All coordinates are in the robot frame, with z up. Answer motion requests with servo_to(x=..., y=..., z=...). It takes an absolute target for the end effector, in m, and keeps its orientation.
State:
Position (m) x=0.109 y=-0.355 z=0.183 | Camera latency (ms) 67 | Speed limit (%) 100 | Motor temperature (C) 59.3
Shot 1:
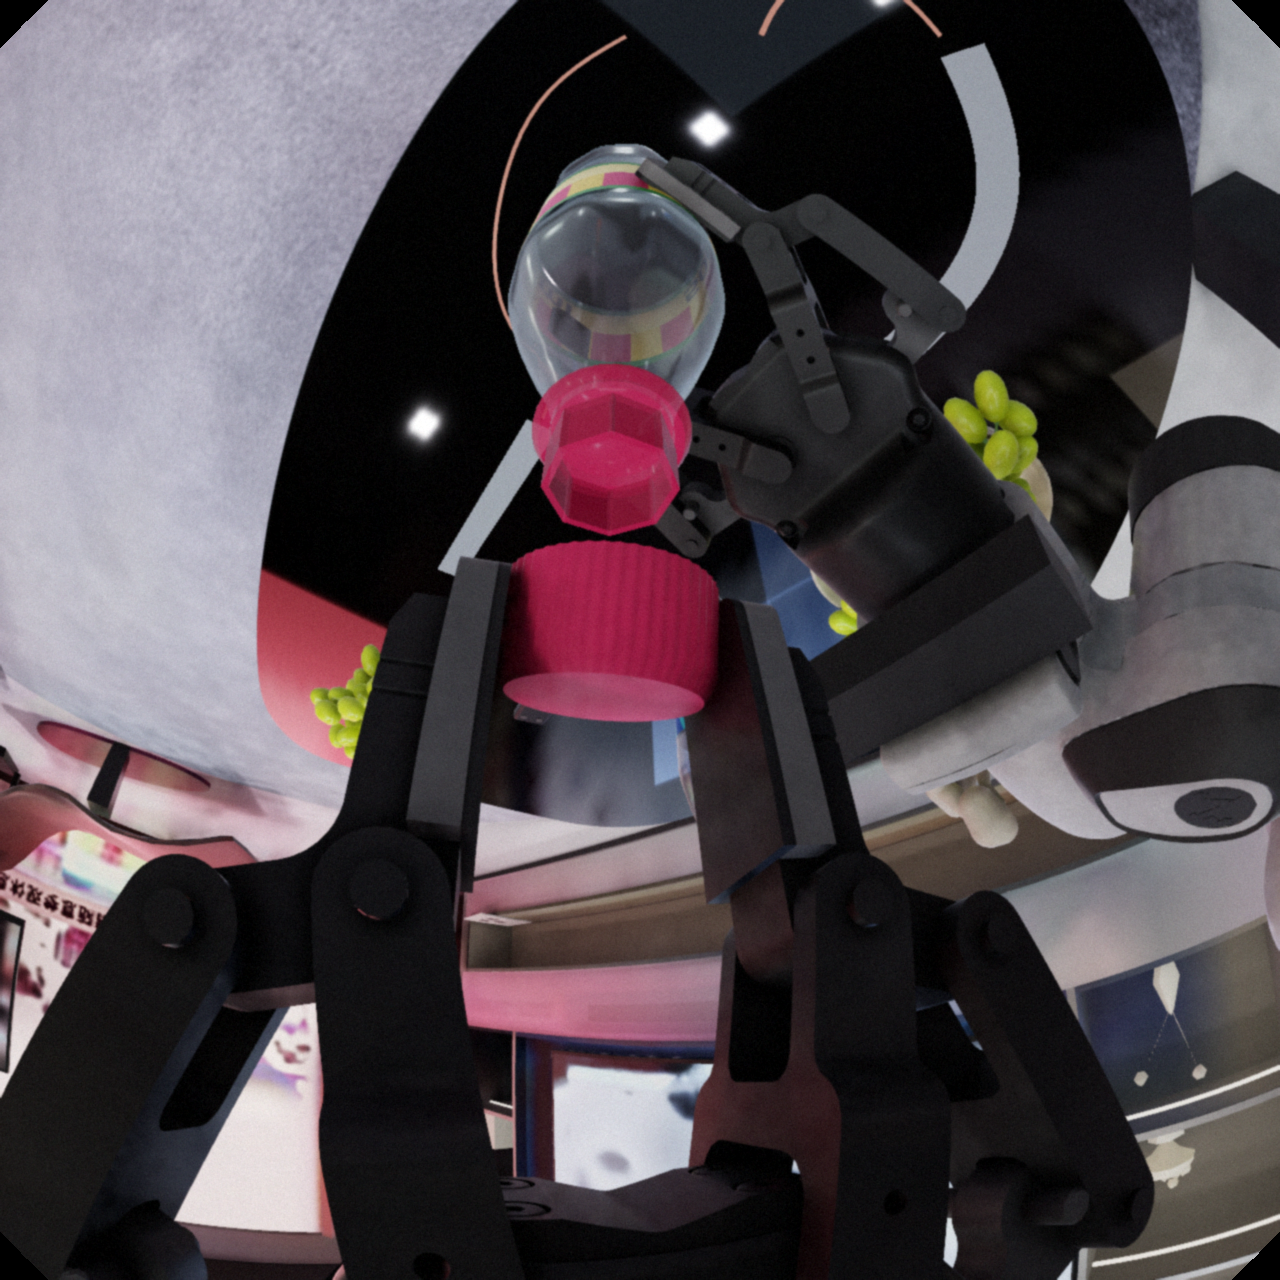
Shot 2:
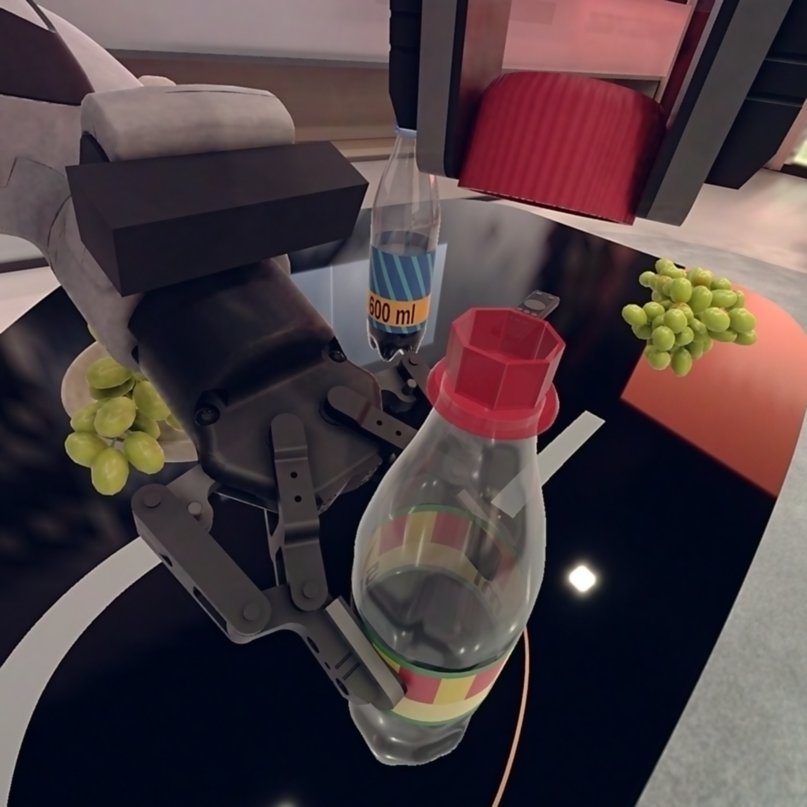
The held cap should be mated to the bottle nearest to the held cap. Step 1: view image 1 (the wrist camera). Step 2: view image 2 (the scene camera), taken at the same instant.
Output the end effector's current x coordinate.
0.109 m
